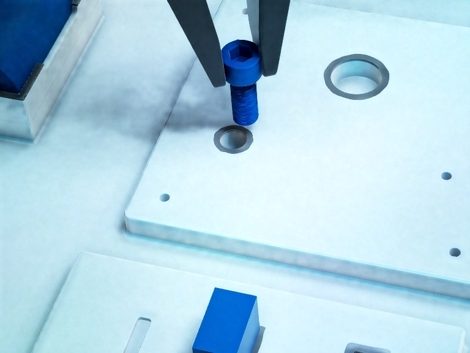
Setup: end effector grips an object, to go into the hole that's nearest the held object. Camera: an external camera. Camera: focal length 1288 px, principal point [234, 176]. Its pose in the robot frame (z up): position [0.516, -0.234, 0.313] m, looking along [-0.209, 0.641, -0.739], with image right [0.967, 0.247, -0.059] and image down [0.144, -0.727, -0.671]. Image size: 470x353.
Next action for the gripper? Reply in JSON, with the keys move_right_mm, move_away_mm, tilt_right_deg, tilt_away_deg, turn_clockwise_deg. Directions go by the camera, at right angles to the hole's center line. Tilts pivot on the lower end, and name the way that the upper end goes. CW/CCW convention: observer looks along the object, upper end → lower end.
{"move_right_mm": -4.6, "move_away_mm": -4.0, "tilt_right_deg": 0, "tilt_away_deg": 3, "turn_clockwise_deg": 0}
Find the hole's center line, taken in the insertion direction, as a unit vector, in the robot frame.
[0.00, 0.00, -1.00]
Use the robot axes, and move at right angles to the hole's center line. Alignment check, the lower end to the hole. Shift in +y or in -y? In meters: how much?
-y, 0.0052 m
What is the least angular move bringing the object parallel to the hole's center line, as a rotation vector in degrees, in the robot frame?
[-3, -1, 0]
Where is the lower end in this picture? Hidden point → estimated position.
[245, 117]
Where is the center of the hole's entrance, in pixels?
[233, 139]
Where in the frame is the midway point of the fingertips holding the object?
[246, 76]
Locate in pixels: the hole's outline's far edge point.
[232, 129]
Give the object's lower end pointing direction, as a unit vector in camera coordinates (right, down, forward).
[0.06, 0.64, 0.77]
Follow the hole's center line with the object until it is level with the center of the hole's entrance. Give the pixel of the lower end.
[246, 129]
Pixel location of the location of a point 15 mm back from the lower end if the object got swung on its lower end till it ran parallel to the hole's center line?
[243, 83]
